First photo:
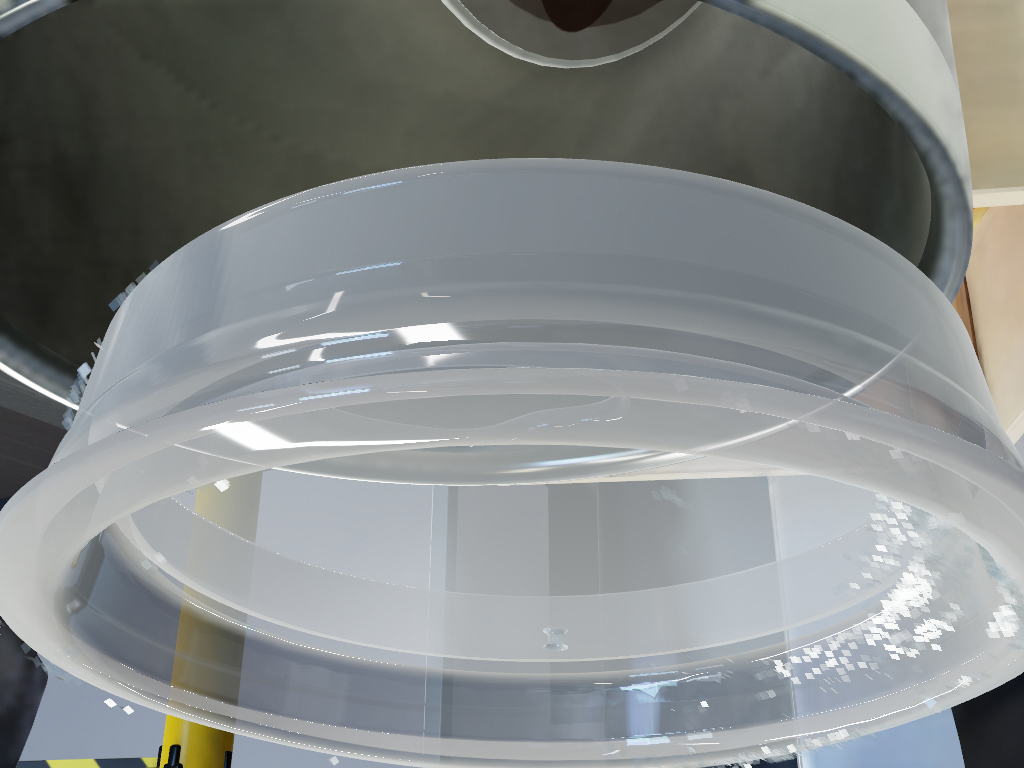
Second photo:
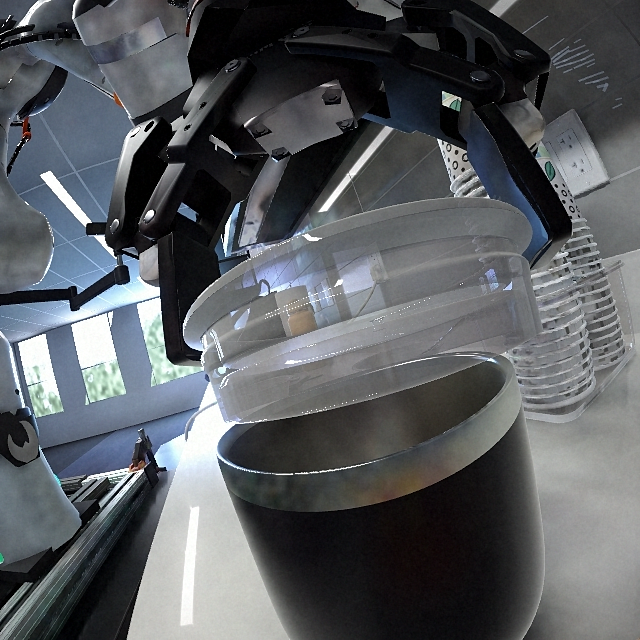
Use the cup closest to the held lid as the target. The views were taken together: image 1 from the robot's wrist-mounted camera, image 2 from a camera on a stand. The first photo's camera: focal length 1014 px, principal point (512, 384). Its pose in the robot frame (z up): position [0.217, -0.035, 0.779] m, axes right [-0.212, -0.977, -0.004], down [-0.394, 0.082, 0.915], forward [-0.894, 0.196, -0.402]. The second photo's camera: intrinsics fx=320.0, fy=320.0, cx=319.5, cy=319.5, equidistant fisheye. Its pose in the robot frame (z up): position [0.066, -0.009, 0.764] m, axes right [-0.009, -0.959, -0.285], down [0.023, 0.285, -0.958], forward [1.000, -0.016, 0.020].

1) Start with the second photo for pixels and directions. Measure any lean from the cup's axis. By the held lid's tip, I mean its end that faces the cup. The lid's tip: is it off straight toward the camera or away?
Toward, by 8°.

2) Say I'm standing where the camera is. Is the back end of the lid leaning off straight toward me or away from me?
Away

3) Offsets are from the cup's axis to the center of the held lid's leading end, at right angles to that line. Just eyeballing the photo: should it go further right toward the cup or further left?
It should go further left.

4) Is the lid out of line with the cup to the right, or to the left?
right

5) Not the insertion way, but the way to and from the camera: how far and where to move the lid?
11 mm farther from the camera

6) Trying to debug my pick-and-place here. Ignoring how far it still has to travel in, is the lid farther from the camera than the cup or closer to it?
Closer

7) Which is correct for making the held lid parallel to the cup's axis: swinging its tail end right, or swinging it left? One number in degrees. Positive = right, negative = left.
0

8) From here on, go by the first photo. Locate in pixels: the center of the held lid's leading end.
(528, 450)

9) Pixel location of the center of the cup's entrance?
(438, 330)

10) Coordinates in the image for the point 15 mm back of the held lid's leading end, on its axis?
(527, 620)

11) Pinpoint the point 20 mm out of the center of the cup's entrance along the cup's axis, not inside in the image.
(428, 582)

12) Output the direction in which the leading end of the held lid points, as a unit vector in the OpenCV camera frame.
[0.01, -0.85, 0.53]

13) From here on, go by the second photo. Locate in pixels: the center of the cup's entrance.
(361, 398)

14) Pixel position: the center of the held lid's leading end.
(382, 376)

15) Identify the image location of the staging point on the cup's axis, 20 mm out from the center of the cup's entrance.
(339, 324)

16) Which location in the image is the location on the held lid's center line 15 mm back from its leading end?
(363, 313)

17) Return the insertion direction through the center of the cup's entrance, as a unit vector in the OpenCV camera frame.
[0.28, 0.96, -0.02]

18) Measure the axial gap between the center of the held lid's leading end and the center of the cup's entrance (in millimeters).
6

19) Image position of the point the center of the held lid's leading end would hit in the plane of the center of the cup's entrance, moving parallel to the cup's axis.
(389, 402)

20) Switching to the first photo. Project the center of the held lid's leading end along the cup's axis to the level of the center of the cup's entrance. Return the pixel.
(528, 383)

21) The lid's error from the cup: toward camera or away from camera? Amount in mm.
Away from camera, 10 mm.

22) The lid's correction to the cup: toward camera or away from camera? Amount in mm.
Toward camera, 10 mm.
